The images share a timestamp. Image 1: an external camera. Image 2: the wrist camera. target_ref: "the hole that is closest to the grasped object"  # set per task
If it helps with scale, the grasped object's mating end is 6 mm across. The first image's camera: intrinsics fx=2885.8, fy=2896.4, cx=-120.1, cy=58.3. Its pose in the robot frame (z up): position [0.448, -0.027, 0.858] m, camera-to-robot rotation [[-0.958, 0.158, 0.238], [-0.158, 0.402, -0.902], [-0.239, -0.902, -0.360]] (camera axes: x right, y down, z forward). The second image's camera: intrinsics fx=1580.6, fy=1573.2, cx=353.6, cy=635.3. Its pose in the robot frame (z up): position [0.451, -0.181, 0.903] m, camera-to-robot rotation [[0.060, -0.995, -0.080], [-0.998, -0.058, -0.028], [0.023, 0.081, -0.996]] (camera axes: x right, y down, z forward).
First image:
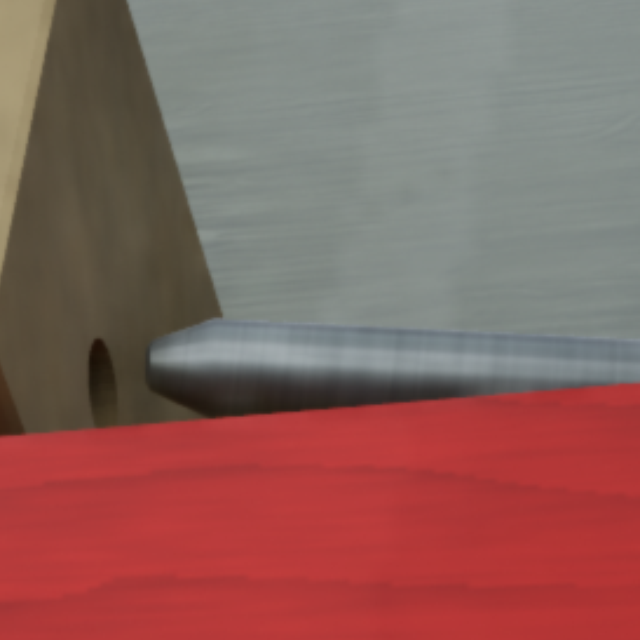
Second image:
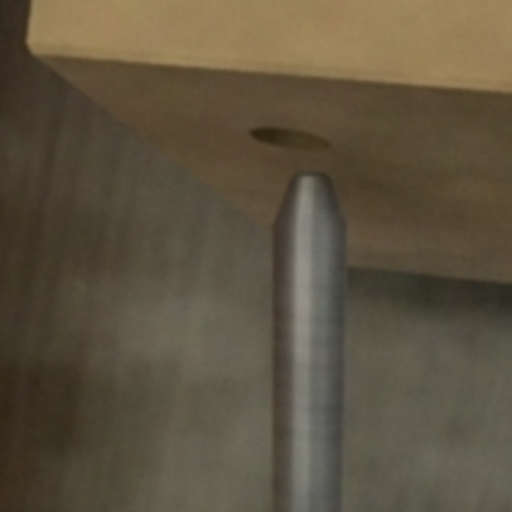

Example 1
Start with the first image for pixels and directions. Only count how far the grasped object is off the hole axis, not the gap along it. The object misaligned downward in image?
No
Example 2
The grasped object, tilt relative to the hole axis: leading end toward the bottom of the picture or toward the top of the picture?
Up
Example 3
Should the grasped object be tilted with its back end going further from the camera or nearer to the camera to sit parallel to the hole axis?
Nearer
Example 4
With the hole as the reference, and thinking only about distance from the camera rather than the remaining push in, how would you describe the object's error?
Further from the camera than the target
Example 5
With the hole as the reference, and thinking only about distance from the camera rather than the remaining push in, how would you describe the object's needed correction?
Closer to the camera
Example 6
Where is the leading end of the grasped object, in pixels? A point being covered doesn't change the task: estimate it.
[145, 365]
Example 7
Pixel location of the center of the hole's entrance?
[103, 393]
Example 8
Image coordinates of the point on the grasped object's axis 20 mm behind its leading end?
[484, 382]
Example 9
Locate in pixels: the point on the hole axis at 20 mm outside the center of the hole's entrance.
[438, 362]
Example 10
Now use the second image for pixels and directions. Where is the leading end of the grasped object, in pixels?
[310, 172]
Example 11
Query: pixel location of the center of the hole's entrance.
[290, 139]
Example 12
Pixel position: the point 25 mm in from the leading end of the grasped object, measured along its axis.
[307, 480]
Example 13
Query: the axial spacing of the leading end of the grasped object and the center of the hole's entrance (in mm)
2.4 mm
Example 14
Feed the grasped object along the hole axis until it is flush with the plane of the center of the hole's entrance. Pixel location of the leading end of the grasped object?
[315, 141]
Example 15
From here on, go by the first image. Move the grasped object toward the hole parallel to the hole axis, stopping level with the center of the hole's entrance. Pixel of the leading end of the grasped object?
[106, 369]
